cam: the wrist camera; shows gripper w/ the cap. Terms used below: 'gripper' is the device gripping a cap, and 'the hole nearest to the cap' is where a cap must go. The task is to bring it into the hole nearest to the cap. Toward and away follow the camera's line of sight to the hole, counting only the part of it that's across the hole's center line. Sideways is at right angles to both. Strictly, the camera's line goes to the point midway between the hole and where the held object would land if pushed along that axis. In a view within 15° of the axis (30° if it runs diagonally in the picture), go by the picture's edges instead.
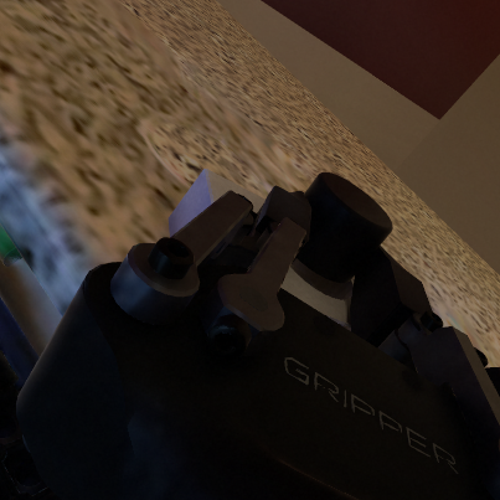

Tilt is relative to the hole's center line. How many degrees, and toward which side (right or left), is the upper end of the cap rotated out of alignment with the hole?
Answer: 4° to the left

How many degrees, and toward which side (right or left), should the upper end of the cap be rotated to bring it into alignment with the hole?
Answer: 4° to the right

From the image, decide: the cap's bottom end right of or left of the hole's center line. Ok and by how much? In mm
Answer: Left, 1.6 mm

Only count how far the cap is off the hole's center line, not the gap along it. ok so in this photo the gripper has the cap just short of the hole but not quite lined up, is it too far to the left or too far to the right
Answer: too far to the left
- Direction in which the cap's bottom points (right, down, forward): [-0.56, 0.74, 0.37]
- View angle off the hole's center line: 68°
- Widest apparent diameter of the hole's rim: 102 px
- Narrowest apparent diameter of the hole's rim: 39 px
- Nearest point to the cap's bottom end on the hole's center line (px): x=318, y=256
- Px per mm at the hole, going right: 2.9
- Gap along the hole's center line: 2.3 mm
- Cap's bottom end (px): x=316, y=251
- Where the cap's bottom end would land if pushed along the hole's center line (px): x=312, y=256

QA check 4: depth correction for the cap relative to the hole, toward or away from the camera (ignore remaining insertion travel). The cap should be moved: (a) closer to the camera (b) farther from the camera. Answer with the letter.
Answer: a
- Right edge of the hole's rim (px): x=352, y=295
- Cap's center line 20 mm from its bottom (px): x=350, y=208
